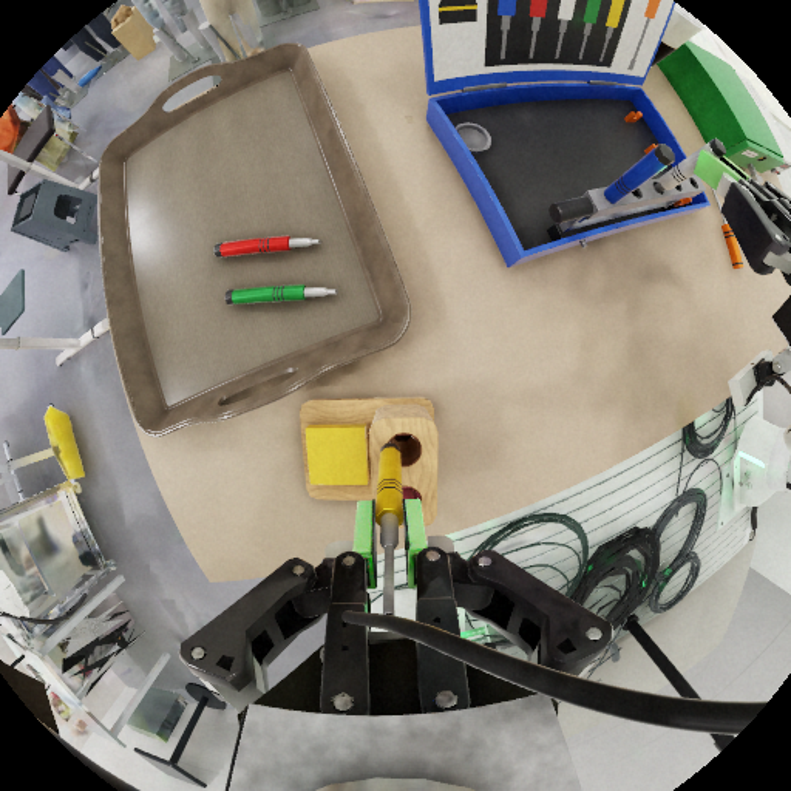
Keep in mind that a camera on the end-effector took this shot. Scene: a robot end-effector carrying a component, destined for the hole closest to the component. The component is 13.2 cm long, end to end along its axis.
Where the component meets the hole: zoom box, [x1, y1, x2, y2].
[300, 360, 460, 520]
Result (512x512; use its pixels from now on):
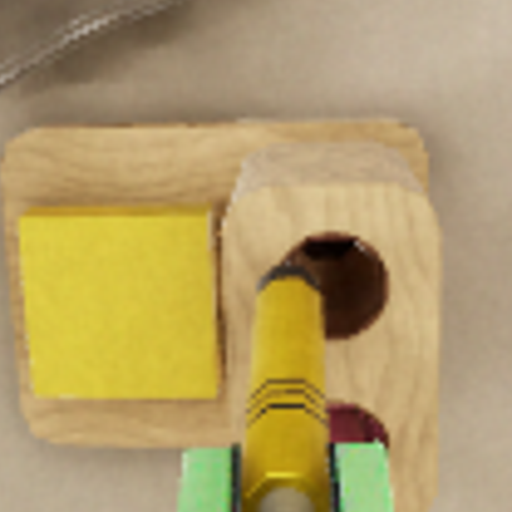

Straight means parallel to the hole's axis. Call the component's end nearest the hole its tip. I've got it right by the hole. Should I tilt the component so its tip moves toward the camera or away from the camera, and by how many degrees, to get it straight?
Tip away from the camera, 9°

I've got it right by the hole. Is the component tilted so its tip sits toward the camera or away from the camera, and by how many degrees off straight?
Tip toward the camera, 9°
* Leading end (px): (288, 291)
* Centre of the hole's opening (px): (332, 287)
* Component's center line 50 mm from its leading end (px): (287, 419)
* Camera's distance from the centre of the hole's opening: 22.4 cm
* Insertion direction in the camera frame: [-0.01, -0.12, 0.99]
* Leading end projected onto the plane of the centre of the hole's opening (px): (288, 287)
